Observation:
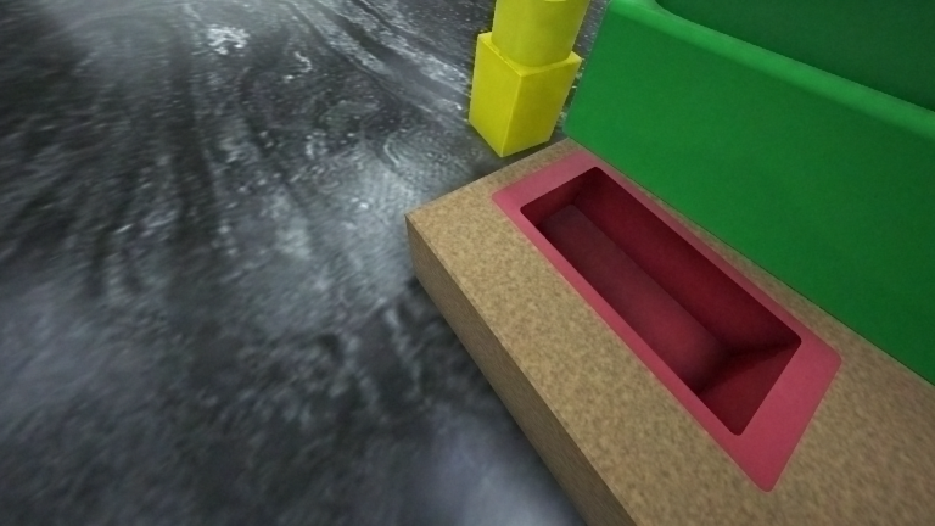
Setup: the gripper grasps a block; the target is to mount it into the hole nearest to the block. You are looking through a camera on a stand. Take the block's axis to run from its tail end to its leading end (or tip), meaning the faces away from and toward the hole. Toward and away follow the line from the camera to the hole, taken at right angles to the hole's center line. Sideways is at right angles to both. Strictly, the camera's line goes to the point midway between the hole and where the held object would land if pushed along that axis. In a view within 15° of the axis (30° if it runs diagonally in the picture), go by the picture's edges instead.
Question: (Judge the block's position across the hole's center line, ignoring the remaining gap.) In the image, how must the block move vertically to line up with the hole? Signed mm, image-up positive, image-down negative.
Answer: +1.3 mm
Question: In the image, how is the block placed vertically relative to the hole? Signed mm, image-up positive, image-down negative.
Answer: -1.3 mm
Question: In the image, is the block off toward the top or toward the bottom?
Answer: Bottom
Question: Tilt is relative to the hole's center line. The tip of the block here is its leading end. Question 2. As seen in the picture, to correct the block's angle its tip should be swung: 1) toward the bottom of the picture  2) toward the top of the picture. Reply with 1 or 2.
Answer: 2
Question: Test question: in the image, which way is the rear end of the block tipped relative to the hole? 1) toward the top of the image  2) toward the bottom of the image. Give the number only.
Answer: 1
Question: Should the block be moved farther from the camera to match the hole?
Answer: Yes
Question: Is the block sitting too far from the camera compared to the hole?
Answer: No
